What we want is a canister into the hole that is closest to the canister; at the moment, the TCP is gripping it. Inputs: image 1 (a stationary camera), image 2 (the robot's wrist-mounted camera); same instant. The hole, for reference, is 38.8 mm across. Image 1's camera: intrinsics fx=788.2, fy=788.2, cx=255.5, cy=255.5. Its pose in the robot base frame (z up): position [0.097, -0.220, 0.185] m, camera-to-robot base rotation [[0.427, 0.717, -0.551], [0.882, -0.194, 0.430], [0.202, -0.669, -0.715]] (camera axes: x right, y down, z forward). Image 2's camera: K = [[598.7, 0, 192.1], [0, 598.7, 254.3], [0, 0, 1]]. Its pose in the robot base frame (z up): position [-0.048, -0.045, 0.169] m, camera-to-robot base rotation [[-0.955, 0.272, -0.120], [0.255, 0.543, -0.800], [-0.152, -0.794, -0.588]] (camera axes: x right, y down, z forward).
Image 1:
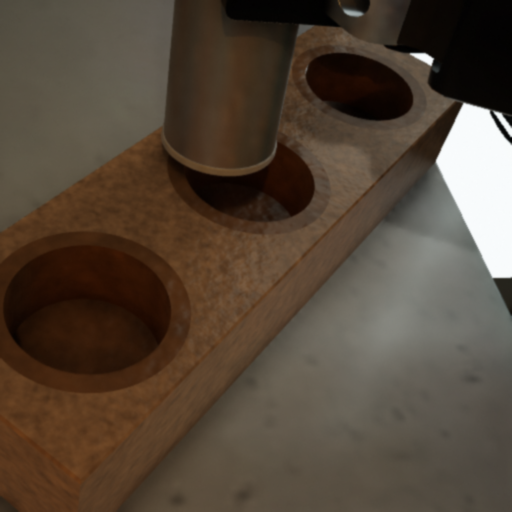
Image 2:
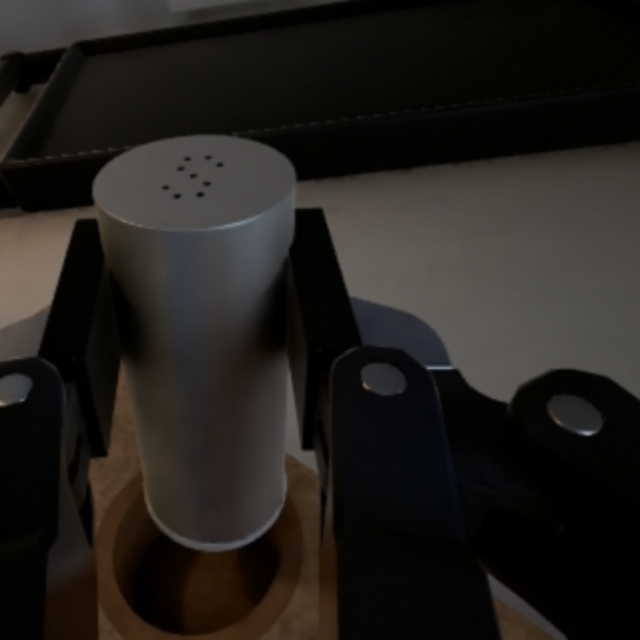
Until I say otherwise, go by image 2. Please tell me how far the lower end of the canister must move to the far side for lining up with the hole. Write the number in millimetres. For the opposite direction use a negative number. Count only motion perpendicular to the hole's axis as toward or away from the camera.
-8.3
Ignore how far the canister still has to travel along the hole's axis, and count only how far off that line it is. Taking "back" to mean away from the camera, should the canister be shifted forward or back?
forward
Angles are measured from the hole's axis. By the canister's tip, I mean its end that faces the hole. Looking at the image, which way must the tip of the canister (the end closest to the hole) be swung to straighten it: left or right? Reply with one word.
right
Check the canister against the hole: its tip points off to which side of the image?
Left
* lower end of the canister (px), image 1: (218, 142)
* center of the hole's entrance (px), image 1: (250, 174)
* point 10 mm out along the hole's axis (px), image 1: (257, 148)
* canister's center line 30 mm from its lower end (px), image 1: (233, 46)
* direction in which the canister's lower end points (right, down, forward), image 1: [-0.15, 0.73, 0.66]
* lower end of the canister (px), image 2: (214, 483)
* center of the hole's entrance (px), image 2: (196, 541)
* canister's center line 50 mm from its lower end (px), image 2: (203, 320)
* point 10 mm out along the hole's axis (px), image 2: (189, 517)
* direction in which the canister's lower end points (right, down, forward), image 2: [0.06, 0.82, 0.57]
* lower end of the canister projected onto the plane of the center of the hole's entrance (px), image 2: (218, 499)
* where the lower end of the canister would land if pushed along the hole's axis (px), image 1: (214, 160)
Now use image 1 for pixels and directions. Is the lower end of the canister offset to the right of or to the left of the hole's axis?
left
